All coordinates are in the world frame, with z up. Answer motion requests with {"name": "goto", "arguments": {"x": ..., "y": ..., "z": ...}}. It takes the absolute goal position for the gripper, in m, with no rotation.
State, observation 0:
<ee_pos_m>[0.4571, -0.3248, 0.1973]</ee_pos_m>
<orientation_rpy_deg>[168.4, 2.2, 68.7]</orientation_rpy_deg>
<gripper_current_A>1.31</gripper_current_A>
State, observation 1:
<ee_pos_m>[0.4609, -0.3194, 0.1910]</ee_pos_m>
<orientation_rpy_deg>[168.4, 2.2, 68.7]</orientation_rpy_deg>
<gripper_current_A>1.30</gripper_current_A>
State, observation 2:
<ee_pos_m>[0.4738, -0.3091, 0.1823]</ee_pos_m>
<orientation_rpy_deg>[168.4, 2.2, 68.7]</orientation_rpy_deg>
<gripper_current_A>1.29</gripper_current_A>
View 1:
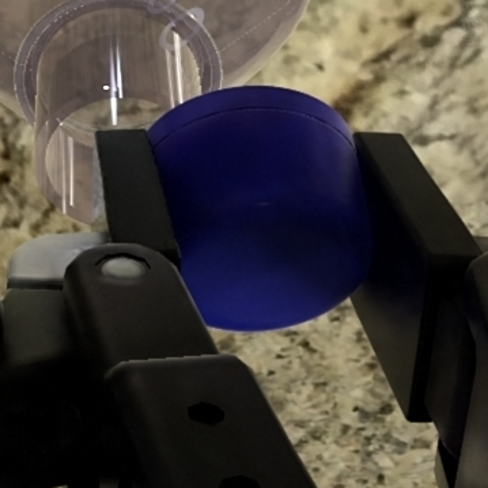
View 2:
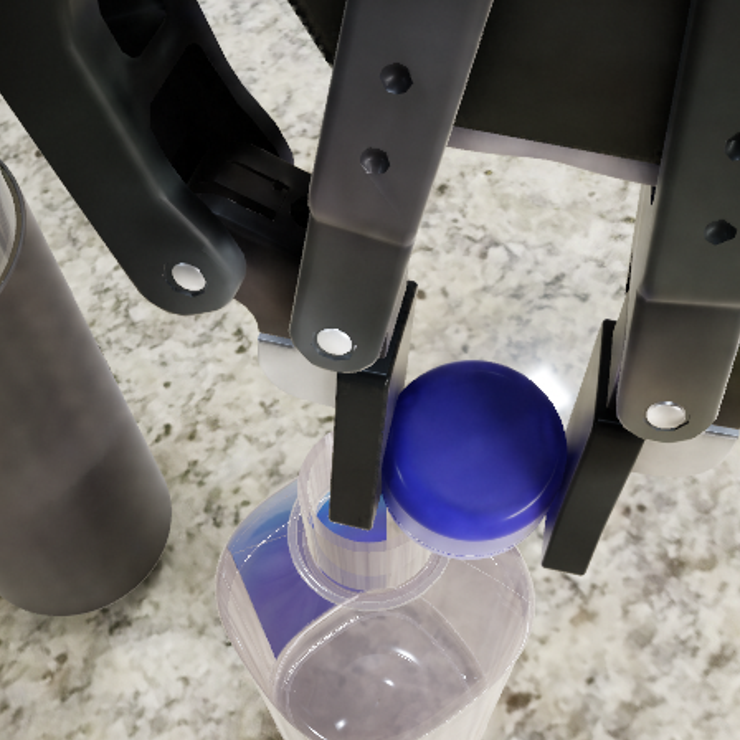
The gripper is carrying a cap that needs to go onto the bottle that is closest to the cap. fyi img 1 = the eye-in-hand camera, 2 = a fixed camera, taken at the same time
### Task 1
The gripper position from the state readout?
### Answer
[0.4738, -0.3091, 0.1823]
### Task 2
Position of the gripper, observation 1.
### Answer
[0.4609, -0.3194, 0.1910]
